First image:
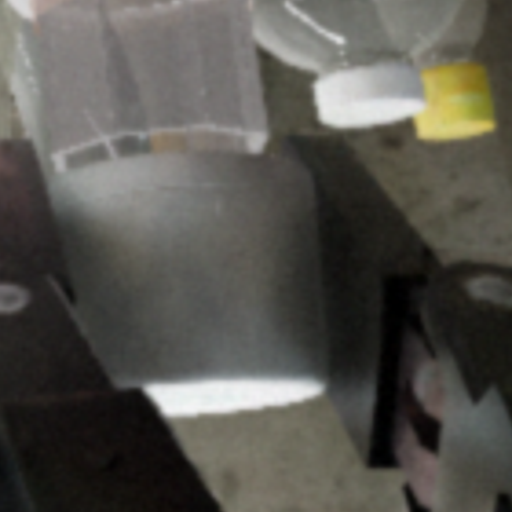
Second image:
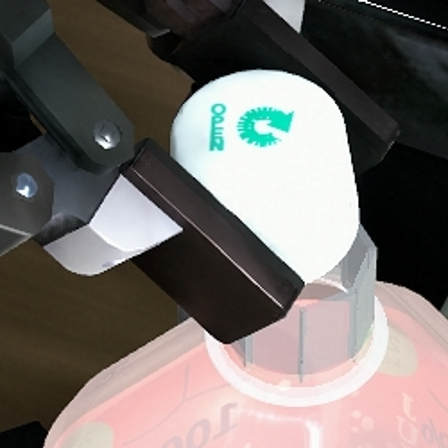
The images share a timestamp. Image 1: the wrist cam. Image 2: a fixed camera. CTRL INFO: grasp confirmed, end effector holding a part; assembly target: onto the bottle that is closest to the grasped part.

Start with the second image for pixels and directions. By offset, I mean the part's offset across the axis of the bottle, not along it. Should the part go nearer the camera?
Yes

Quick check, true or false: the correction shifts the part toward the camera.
True

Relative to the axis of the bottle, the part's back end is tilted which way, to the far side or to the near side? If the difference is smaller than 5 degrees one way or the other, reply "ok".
ok

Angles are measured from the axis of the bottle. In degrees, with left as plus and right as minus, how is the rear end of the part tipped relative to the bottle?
+4°

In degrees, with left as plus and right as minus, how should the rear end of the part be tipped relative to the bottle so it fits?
-4°
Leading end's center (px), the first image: [167, 190]
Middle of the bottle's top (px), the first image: [157, 154]
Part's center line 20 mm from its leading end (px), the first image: [187, 367]
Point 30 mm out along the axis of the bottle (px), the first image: [190, 411]
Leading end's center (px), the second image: [265, 220]
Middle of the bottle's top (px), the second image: [298, 252]
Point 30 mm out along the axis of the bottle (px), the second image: [301, 138]
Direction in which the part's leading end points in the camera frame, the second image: [0.07, 0.63, 0.78]
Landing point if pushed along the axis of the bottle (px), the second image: [264, 241]
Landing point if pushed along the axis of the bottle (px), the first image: [161, 142]
